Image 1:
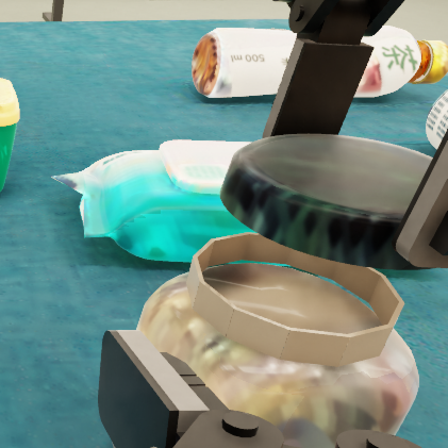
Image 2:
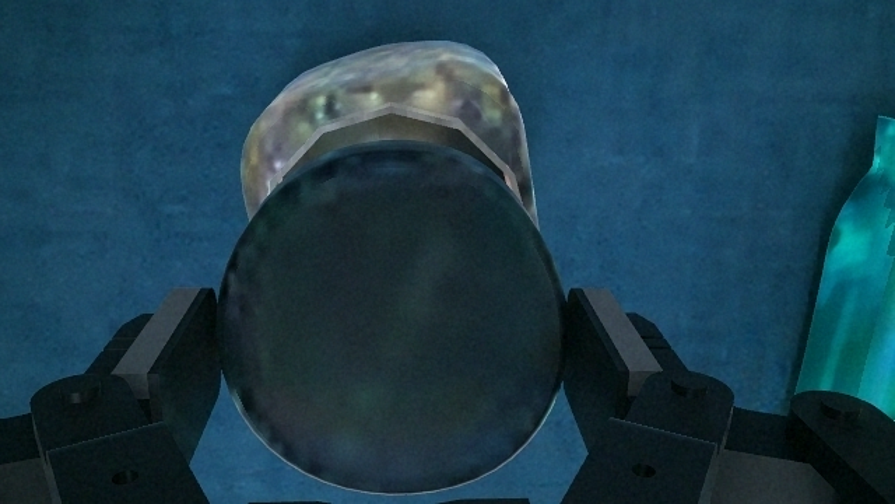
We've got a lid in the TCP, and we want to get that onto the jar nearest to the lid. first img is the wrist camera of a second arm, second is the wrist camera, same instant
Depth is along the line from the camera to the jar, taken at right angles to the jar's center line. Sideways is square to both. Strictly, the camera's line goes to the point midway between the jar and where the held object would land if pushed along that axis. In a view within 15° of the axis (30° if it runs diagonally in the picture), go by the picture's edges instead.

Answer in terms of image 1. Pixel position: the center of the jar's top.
(293, 278)

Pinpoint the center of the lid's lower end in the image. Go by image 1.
(336, 213)

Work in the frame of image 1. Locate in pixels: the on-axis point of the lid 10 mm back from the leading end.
(348, 183)

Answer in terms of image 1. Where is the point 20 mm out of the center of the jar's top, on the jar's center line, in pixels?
(311, 225)

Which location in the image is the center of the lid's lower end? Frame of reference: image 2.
(397, 309)

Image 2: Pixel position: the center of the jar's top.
(395, 246)

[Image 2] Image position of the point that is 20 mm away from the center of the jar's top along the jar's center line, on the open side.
(395, 271)

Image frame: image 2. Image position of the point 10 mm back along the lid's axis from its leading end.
(397, 329)

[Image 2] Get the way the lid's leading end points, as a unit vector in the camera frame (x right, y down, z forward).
[-0.06, -0.29, 0.95]

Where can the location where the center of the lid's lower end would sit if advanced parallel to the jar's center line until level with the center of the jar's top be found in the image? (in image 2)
(397, 274)

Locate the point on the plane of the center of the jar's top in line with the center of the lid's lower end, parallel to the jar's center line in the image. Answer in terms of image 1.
(312, 277)

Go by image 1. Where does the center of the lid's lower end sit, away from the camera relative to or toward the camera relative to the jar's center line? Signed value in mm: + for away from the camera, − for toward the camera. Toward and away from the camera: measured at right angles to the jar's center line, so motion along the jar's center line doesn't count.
4

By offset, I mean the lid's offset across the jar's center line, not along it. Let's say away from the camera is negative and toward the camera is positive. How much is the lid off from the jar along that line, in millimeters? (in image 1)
-4 mm

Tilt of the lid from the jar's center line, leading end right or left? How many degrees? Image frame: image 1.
1.6° left
